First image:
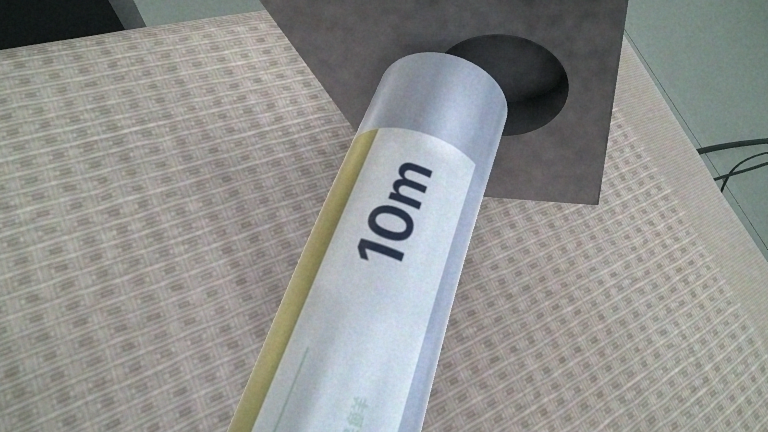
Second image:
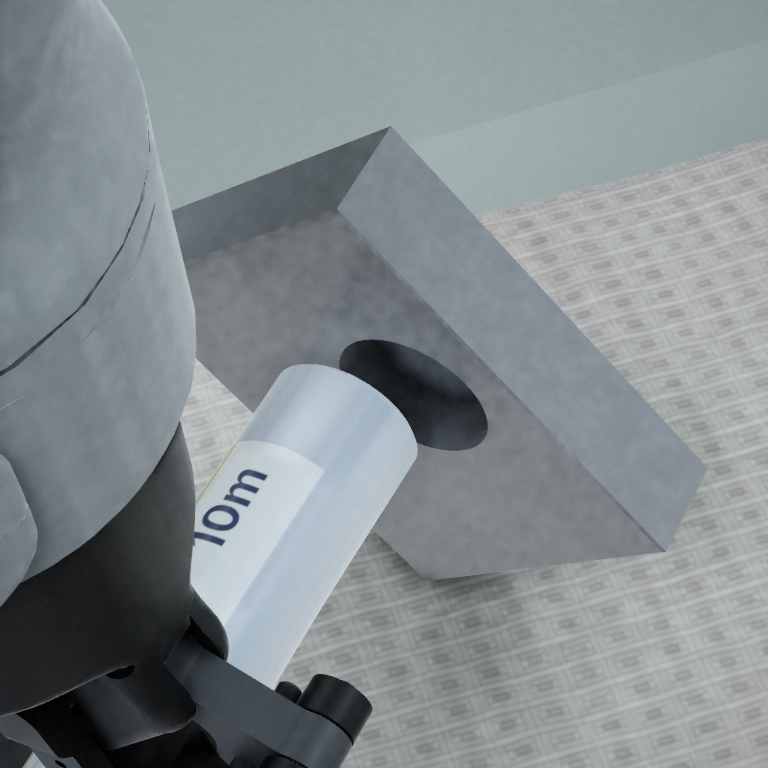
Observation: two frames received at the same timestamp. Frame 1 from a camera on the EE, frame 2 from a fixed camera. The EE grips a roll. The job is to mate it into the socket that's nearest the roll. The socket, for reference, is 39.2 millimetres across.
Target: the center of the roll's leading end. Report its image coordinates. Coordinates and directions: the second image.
(349, 414)

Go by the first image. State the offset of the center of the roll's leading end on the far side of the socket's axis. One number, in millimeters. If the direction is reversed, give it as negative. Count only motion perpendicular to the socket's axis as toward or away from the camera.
0.5

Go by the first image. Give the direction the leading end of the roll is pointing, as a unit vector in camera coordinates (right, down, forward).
[0.33, -0.87, 0.36]

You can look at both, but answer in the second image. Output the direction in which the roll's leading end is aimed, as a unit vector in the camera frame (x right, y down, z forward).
[0.47, -0.74, 0.49]

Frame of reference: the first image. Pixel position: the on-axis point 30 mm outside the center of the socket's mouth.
(471, 179)

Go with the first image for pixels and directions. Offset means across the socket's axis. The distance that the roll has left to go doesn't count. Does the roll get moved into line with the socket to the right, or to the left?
right

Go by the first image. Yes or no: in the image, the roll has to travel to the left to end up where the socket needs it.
No

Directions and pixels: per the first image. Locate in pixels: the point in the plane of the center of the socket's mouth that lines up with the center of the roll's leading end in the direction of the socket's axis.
(448, 83)

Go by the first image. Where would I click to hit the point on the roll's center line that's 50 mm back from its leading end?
(385, 260)

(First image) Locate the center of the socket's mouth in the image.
(494, 93)

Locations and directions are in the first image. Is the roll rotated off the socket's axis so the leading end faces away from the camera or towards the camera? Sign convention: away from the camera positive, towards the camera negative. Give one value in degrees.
0

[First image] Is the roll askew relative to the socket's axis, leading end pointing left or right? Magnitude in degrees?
Right, 1°

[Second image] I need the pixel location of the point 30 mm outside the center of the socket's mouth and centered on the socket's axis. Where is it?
(354, 494)

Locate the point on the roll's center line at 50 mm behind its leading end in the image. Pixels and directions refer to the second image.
(244, 578)

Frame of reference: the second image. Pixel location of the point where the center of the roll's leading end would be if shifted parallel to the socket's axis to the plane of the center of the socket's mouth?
(364, 389)

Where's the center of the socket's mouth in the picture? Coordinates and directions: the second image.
(412, 396)

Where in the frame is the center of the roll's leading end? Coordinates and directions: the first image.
(441, 103)

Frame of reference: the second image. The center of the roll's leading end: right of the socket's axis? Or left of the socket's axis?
Left
